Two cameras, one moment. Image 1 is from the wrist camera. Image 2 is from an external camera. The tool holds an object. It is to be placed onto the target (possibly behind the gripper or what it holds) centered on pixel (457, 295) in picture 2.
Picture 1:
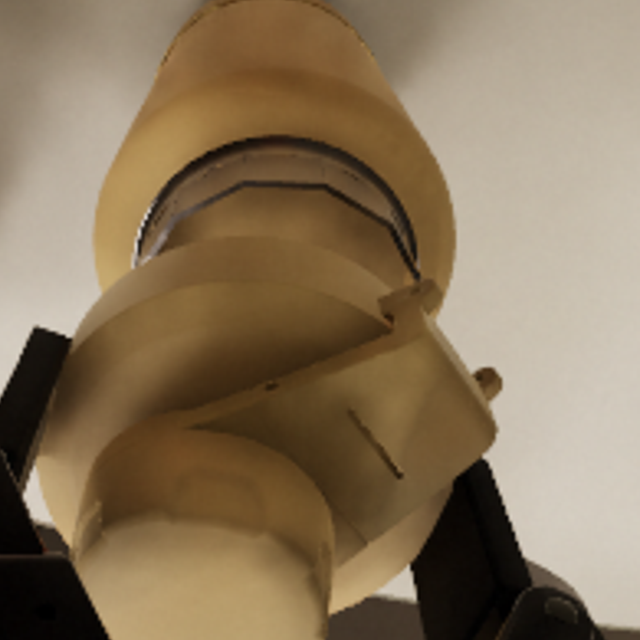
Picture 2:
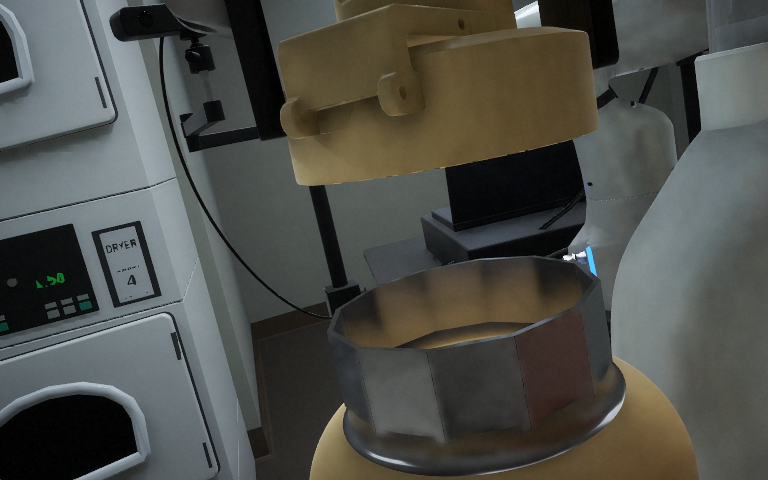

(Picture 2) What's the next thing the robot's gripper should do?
Move the object 3.2 mm left and 5.8 mm to the near side. Then guide it straight on.
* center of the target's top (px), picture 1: (278, 321)
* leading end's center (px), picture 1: (248, 413)
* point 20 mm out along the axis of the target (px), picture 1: (280, 366)
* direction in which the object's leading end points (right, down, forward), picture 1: [0.06, -0.28, 0.96]
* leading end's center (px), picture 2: (443, 154)
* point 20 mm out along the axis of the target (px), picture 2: (440, 213)
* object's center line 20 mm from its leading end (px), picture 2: (428, 67)
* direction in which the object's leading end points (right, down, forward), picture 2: [0.19, 0.96, 0.19]
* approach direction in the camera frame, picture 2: [0.21, 0.96, 0.19]
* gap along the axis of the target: 32.4 mm
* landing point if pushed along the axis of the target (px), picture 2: (469, 286)
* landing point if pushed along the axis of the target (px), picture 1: (250, 334)
